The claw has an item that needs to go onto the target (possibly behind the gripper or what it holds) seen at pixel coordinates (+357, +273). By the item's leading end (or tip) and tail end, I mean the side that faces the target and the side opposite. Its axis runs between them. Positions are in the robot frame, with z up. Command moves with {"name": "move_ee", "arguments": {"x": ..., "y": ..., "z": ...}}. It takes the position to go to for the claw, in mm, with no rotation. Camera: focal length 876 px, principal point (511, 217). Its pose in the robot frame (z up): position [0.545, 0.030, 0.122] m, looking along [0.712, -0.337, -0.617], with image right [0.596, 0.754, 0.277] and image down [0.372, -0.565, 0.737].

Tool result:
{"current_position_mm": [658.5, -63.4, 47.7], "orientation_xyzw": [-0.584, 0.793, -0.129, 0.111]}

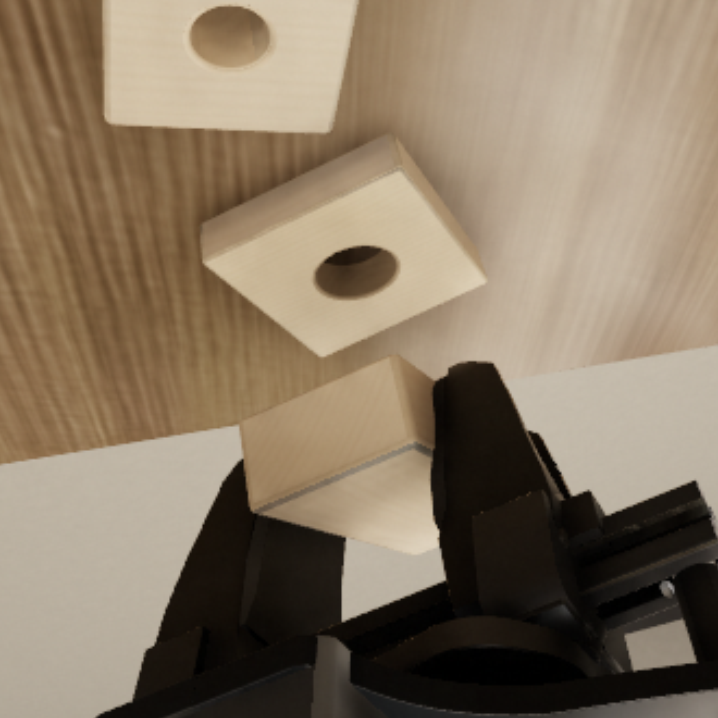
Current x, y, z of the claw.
[658.5, -63.4, 47.7]

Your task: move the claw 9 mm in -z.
{"name": "move_ee", "arguments": {"x": 658.5, "y": -63.4, "z": 38.7}}
